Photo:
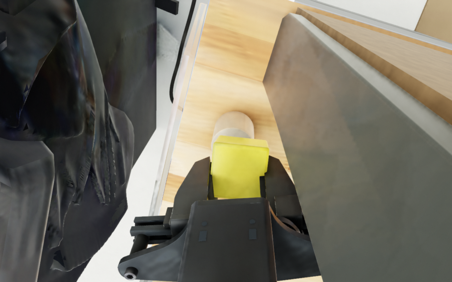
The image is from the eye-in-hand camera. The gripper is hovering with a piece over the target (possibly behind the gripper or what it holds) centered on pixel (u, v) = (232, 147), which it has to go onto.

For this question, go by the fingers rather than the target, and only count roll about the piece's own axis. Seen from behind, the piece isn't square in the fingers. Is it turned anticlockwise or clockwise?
clockwise
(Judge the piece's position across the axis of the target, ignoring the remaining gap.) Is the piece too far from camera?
No
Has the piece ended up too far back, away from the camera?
No
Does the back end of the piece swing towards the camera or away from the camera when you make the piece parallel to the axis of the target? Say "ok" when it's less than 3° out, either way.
Away
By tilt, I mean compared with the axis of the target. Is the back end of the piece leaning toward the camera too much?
Yes
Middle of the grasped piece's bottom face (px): (240,161)
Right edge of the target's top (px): (254,149)
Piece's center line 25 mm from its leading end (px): (238,171)
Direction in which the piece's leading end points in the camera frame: [0.08, -0.15, 0.98]
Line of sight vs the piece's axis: 13°
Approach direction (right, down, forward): [0.06, -0.45, 0.89]
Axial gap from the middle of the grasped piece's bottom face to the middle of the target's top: 20.3 mm
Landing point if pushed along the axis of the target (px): (241,146)
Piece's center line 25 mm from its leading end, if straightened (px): (239,185)
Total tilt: 18°
